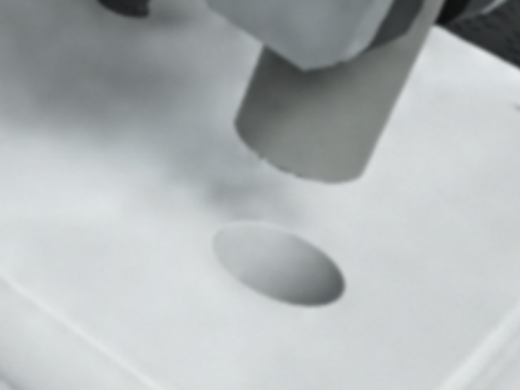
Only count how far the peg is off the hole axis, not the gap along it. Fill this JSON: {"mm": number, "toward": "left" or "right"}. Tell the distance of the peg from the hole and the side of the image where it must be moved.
{"mm": 3.2, "toward": "right"}

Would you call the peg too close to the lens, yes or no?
No

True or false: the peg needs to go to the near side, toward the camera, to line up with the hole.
True
